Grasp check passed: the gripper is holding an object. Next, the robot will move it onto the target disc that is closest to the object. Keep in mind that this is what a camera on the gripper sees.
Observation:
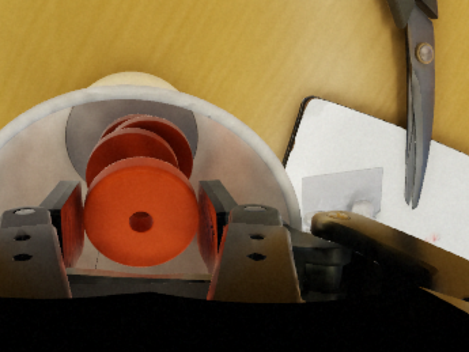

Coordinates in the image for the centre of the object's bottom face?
(140, 206)
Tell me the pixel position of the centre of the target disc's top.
(132, 179)
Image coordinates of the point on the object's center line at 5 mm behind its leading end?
(140, 214)
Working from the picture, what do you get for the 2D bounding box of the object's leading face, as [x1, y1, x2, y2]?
[85, 155, 196, 252]
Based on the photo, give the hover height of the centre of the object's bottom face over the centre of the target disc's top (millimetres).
27.7 mm
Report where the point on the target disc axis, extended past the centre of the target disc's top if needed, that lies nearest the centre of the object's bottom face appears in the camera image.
(131, 212)
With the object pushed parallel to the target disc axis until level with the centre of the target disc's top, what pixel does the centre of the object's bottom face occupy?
(140, 175)
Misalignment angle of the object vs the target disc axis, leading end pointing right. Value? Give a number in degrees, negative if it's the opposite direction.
0
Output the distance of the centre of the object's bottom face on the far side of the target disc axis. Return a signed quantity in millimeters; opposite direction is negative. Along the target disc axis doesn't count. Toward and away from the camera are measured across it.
-2.0
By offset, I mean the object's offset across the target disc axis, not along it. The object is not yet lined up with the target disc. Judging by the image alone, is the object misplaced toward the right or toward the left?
Toward the right
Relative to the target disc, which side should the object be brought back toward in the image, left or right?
Left
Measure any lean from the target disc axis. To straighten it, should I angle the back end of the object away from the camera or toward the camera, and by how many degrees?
Toward the camera, 3 degrees
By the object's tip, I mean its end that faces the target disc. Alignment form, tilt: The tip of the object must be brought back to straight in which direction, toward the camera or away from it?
The tip must be brought back 3° away from the camera.
